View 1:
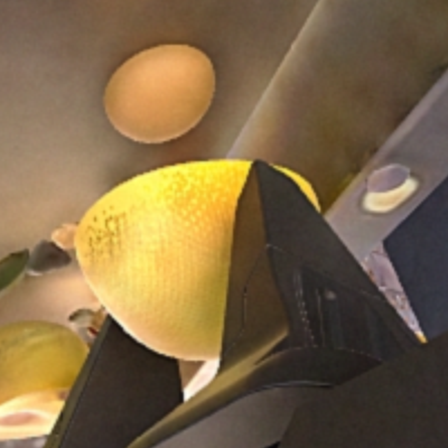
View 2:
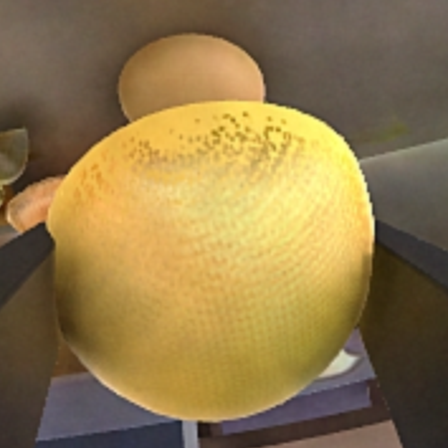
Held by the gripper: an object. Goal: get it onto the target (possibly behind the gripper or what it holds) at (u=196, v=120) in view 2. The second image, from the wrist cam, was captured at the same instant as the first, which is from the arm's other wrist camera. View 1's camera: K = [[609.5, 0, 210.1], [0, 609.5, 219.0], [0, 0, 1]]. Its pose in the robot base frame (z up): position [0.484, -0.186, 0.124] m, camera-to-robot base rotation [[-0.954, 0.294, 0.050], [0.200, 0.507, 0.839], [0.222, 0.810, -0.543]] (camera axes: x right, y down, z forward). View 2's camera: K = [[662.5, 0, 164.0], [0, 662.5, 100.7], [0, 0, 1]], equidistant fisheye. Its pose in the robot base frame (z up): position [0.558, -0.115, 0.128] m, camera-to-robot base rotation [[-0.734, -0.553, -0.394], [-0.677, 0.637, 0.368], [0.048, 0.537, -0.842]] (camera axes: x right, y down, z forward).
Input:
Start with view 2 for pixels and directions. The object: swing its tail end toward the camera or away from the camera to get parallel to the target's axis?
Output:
Toward
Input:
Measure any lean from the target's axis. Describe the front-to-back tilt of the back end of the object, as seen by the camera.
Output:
Leaning away from the camera
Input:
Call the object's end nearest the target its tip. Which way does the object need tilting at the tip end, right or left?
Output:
Left
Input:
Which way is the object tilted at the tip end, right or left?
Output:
Right
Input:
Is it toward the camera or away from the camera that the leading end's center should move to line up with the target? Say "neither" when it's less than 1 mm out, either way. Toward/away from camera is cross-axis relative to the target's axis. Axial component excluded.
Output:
Toward
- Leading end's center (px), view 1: (202, 229)
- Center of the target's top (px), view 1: (167, 122)
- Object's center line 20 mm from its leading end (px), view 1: (223, 306)
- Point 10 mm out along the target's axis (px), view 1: (174, 150)
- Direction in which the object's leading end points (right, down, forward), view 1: [-0.24, -0.84, 0.49]
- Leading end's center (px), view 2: (215, 244)
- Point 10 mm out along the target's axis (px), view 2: (201, 148)
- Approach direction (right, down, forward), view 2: [-0.05, -0.54, 0.84]
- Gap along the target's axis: 35 mm
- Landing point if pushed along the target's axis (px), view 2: (197, 130)
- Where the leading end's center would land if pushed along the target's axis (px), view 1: (175, 124)
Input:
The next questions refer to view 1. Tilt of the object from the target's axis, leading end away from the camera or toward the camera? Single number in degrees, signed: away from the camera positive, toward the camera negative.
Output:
-4
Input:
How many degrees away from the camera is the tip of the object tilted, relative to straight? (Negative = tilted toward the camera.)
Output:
-4°
